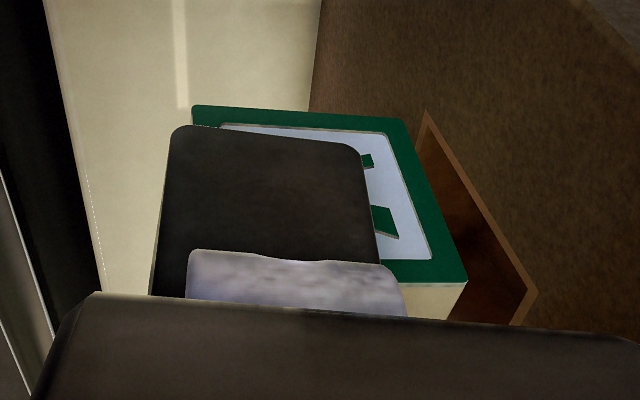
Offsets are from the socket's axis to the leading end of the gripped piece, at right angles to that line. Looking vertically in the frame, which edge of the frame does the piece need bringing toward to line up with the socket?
The bottom edge

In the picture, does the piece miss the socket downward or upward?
It misses upward in the picture.

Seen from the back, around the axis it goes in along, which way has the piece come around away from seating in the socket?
Counterclockwise

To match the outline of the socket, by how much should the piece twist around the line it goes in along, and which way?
Clockwise, 2°.

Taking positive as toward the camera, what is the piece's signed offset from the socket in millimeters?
+7.1 mm

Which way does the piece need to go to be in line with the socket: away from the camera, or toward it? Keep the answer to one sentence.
It needs to go away from the camera.

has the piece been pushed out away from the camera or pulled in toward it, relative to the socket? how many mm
pulled in toward the camera, 7.1 mm

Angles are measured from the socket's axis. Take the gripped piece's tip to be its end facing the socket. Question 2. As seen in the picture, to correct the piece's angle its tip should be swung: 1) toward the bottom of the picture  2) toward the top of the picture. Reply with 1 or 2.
2
